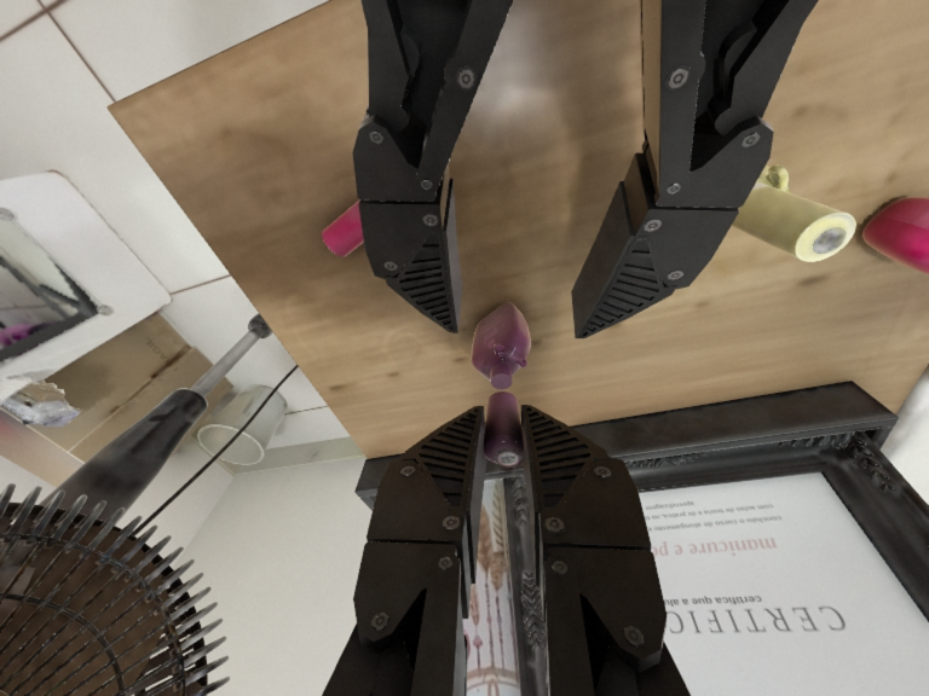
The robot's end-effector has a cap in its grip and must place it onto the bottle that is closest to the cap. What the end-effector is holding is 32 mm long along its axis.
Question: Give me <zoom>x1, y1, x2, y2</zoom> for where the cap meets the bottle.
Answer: <zoom>410, 340, 550, 480</zoom>
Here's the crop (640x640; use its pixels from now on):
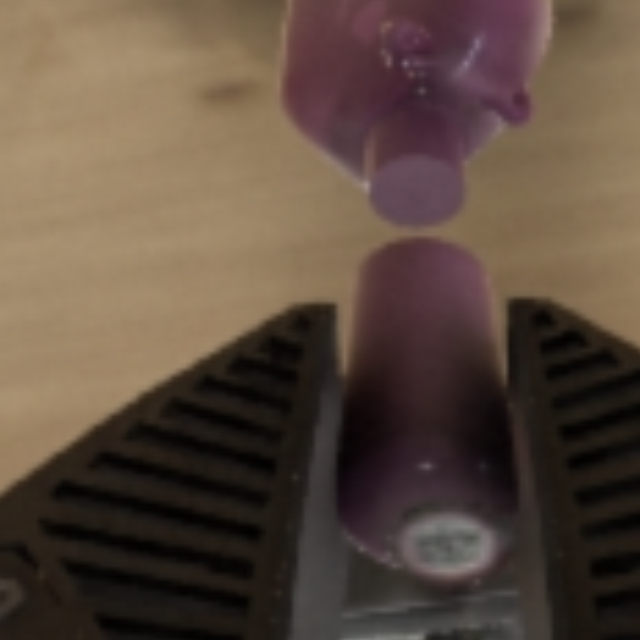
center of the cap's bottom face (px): (421, 287)
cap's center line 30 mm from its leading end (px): (426, 504)
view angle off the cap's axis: 41°
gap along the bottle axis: 15 mm
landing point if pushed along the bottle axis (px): (418, 194)
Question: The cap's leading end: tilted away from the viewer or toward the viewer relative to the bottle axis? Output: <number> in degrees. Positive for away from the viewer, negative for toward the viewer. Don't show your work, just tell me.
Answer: +4
